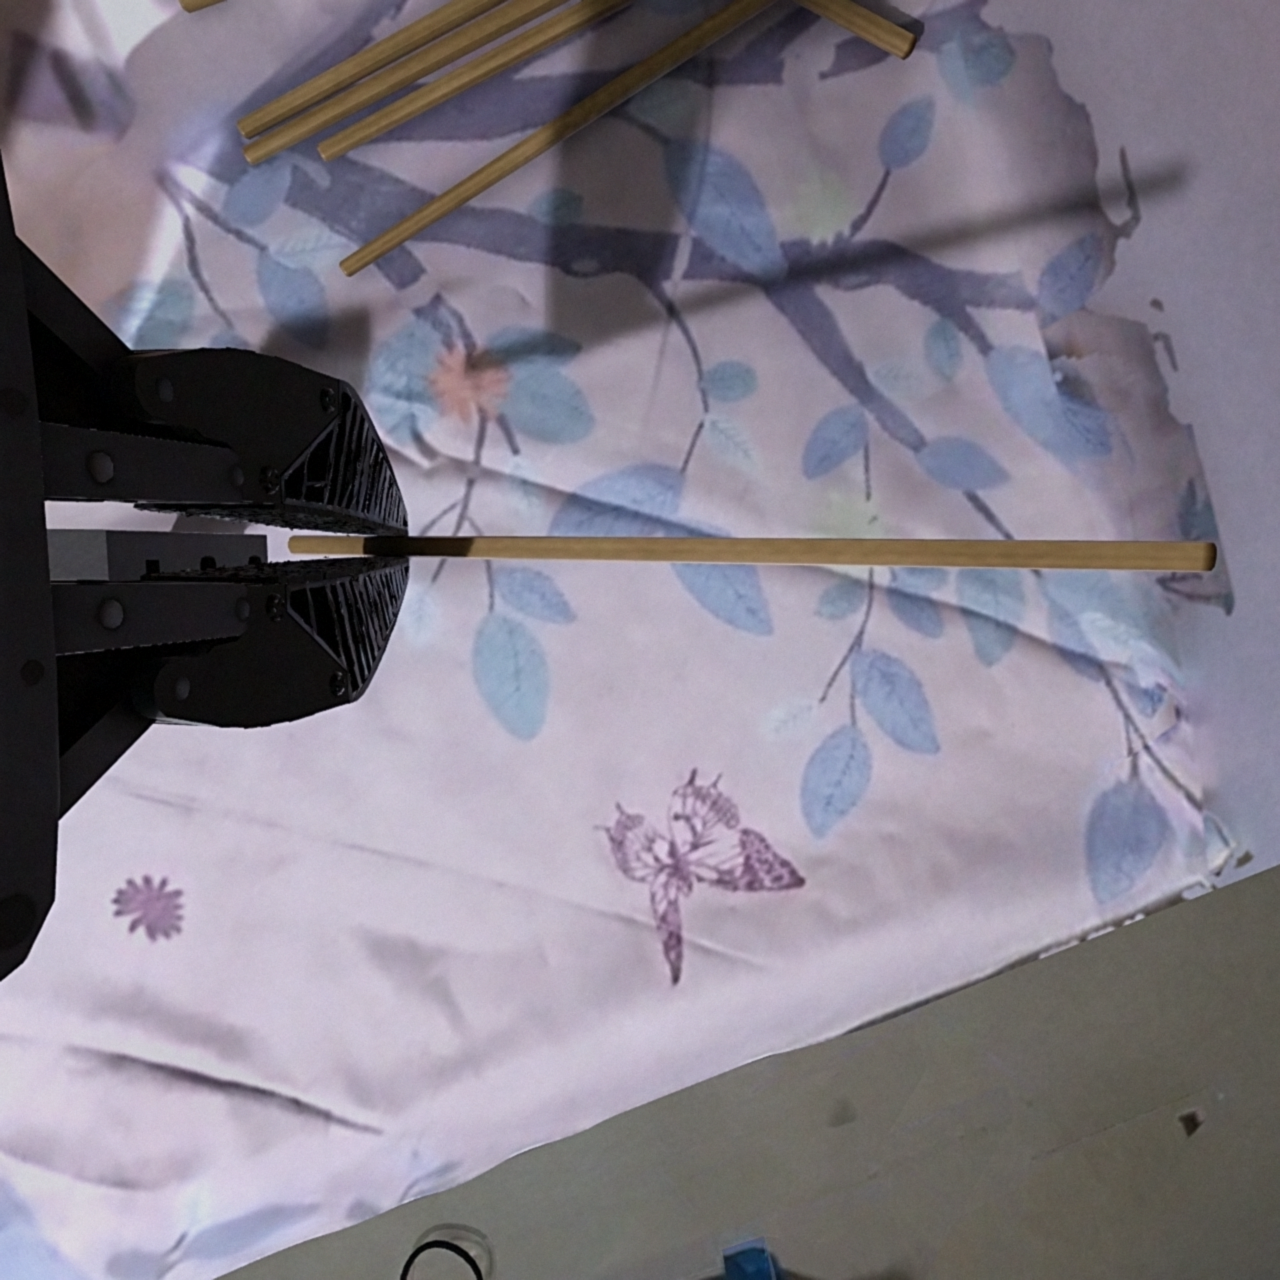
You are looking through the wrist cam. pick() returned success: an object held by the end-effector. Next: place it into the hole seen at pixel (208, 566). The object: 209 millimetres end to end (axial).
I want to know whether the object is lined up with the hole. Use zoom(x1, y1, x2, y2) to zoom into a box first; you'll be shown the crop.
zoom(100, 370, 410, 680)
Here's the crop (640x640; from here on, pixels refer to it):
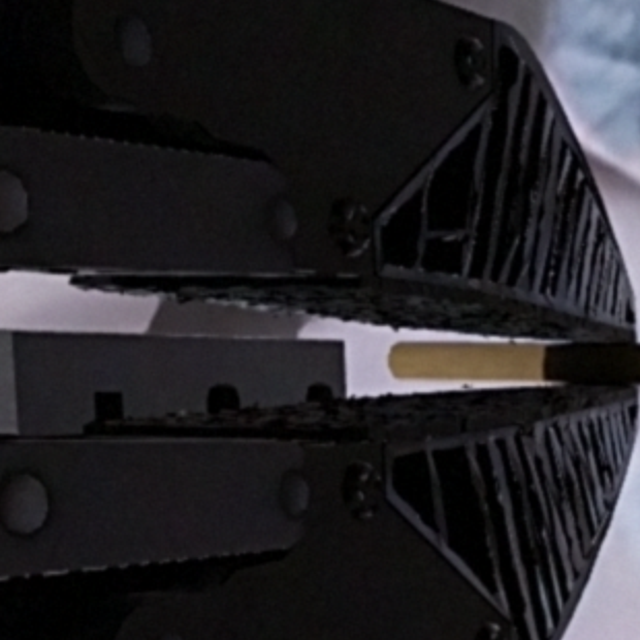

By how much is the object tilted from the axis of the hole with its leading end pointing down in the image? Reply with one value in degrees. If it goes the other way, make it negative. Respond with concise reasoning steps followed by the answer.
Leading end at [397, 361]
30 mm back along its center line: [601, 364]
If it were straight, that would be at [614, 365]
The difference has a component of 0.5 px up in the image
At about 8.13 px/mm, that's 0.5 / 8.13 = 0.1 mm
Its rear end leans asin(0.1 / 30) = 0° that way
=> 0

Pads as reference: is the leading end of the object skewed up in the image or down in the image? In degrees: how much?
0 degrees

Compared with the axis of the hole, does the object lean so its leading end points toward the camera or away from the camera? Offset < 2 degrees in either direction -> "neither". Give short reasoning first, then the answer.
Leading end at [397, 361]
30 mm back along its center line: [601, 364]
If it were straight, that would be at [614, 365]
The difference has a component of 11.3 px toward the camera
At about 4.01 px/mm, that's 11.3 / 4.01 = 2.8 mm
Its rear end leans asin(2.8 / 30) = 5° that way, so its leading end points away from the camera
=> away

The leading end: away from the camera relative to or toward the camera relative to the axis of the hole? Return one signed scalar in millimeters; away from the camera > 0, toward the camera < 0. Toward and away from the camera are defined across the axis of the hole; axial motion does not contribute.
-6.5

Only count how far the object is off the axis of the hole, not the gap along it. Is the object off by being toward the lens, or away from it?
Toward the lens, 6.5 mm.
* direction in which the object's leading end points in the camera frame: [-0.96, -0.04, 0.27]
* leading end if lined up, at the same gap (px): [429, 411]
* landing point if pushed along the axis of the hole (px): [186, 357]
